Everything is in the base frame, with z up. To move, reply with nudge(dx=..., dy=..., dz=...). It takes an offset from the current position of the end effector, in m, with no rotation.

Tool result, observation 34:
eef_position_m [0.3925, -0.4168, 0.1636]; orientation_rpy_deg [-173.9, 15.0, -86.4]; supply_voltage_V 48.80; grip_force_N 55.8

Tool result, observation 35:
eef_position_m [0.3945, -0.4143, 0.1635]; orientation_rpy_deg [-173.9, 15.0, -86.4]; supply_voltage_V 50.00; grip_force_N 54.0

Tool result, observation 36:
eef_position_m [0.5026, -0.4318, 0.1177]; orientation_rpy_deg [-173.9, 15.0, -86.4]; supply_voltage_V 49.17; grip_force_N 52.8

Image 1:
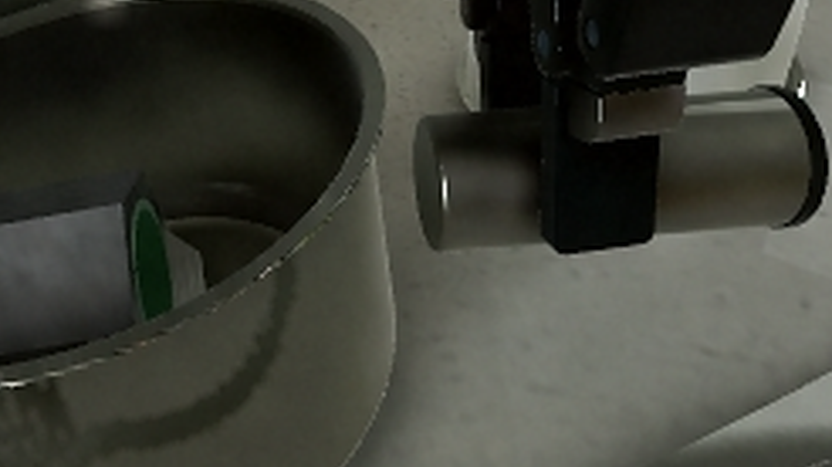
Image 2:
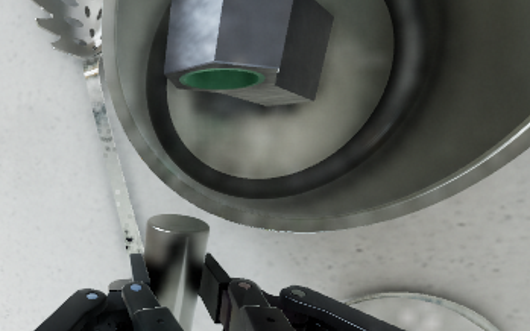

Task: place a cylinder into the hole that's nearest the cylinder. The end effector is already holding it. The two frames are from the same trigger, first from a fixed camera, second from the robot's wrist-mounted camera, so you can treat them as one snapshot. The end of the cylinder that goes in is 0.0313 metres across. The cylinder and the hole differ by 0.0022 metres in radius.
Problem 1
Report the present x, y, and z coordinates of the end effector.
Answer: [0.5026, -0.4318, 0.1177]

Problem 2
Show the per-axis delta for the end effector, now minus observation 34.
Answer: [0.1101, -0.0150, -0.0459]
